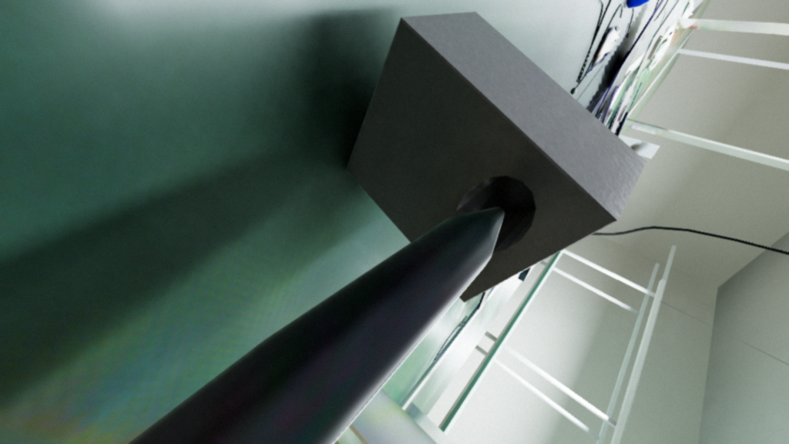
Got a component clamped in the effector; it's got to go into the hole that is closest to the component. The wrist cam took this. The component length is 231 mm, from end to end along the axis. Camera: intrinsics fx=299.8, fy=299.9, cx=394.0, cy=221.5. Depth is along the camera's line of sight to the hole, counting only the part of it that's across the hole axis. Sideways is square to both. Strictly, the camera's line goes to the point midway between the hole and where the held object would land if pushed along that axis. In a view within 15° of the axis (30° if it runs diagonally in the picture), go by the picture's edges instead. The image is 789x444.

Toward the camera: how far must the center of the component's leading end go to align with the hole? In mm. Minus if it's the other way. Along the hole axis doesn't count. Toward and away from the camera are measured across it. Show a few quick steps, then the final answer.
Leading end at x=496, y=214, hole at x=490, y=217
Gap along the axis ≈ 1.7 mm
Pushed straight in, it lands at x=499, y=212
Its miss has a component of 10.0 px toward the camera
Scale that way ≈ 2.22 px/mm
Offset = 10.0 / 2.22 = 4.5 mm
Answer: -4.5
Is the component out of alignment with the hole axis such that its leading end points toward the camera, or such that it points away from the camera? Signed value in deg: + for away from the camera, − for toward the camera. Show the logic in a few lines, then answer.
If it were straight, the component would be seen about 38° from end-on
It's seen about 49° from end-on
Its back end leans 49 - 38 = 11° away from the camera, so its leading end points toward the camera
Answer: -11
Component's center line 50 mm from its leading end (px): x=393, y=306
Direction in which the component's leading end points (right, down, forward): [0.73, -0.53, 0.43]
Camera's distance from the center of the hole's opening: 11.7 cm
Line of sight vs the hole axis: 39°
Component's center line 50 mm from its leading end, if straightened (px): x=406, y=300
